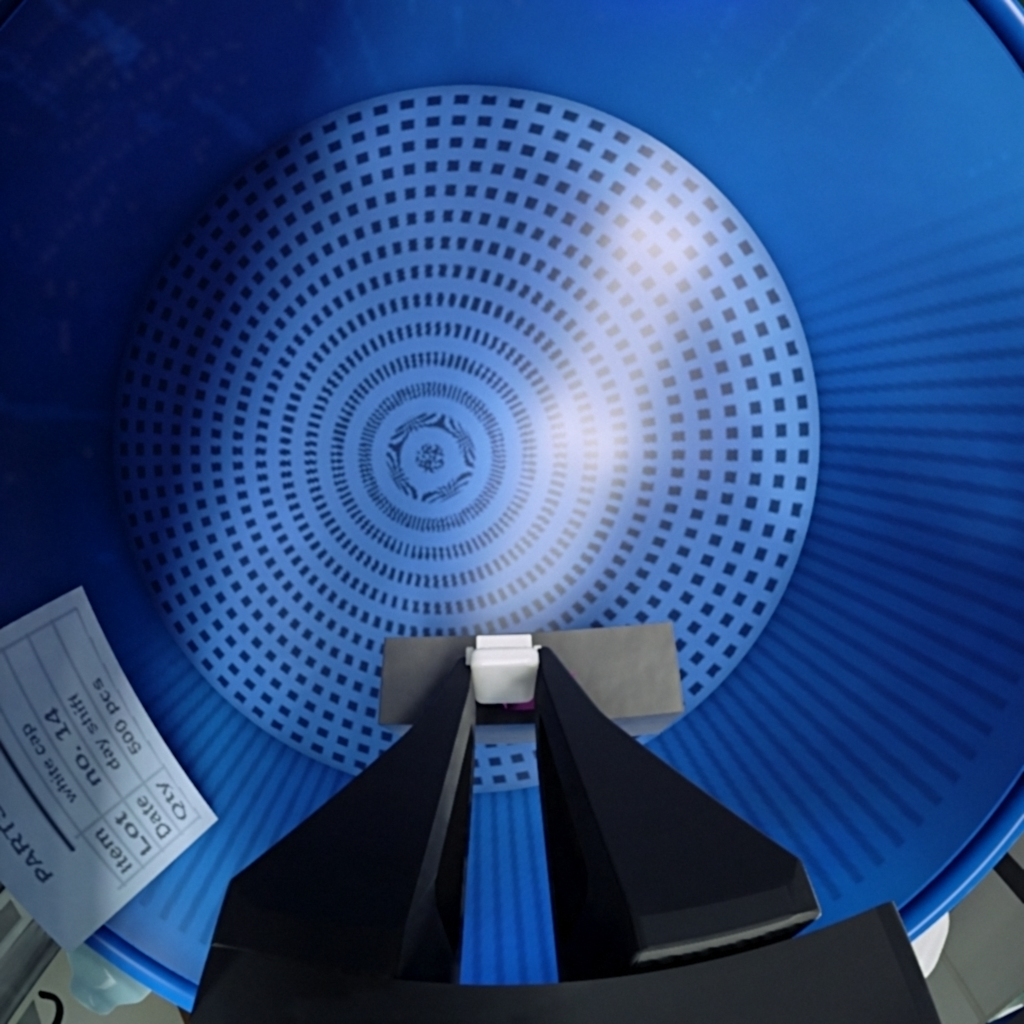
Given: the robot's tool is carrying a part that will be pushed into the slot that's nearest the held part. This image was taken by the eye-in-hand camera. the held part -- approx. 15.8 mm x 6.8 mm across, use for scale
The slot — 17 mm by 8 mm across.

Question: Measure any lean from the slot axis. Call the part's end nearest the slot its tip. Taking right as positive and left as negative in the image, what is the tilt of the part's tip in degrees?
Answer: -6.9°

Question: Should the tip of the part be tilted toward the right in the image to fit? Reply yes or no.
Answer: yes

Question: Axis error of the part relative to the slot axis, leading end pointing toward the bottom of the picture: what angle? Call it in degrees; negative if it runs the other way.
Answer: +8.0

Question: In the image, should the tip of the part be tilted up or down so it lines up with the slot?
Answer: up

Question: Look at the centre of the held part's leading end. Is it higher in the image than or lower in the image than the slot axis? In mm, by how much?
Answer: lower, 0.3 mm

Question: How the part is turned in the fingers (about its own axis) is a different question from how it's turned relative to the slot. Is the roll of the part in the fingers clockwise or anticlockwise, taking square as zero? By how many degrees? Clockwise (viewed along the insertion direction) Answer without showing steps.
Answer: anticlockwise, 1.5 degrees

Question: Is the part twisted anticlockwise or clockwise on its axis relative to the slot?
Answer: anticlockwise

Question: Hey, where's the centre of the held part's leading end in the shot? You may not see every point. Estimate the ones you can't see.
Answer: (503, 691)

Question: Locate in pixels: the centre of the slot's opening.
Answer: (534, 693)

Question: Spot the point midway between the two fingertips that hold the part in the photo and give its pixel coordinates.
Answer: (504, 672)

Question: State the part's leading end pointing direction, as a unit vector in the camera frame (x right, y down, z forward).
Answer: [-0.02, 0.66, 0.75]

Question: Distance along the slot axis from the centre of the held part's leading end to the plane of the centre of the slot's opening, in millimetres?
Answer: Can't tell exactly when looking along the axis: about 0 to 10 mm. A side view would help.

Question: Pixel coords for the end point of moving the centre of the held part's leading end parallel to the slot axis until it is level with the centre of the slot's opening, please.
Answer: (506, 695)

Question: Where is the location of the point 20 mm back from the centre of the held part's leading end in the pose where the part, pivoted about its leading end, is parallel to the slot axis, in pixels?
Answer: (492, 669)

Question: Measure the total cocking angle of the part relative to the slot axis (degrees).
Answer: 10.6 degrees
